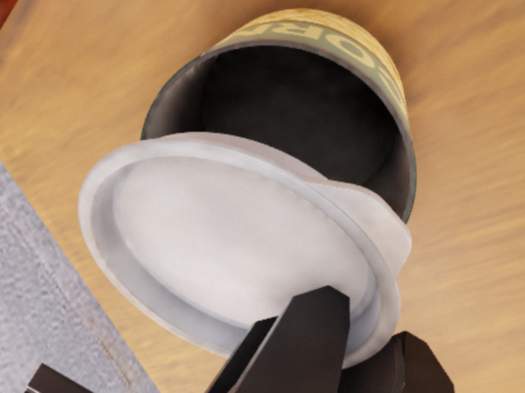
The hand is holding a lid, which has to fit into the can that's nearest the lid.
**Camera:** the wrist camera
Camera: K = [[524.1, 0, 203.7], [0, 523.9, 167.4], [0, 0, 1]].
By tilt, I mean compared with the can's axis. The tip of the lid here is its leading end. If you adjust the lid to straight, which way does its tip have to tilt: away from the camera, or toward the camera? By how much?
Away from the camera, 19 degrees
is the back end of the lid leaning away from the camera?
yes
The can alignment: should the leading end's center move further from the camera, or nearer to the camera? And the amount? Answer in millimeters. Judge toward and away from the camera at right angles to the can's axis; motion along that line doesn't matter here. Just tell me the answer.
Nearer, 8.2 mm
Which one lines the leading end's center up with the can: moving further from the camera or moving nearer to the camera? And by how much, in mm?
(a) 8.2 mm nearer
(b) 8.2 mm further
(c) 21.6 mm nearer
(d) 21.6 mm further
a
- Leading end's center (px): (237, 244)
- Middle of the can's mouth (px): (267, 179)
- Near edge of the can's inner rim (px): (323, 55)
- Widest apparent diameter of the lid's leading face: 288 px
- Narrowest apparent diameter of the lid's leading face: 175 px
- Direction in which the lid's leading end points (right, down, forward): [0.38, -0.63, 0.67]
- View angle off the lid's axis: 53 degrees
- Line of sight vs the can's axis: 26 degrees
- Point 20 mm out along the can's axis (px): (249, 219)
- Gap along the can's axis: 17.6 mm
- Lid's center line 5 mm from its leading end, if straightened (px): (231, 257)
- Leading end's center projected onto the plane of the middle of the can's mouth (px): (254, 207)
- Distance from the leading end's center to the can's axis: 8.2 mm
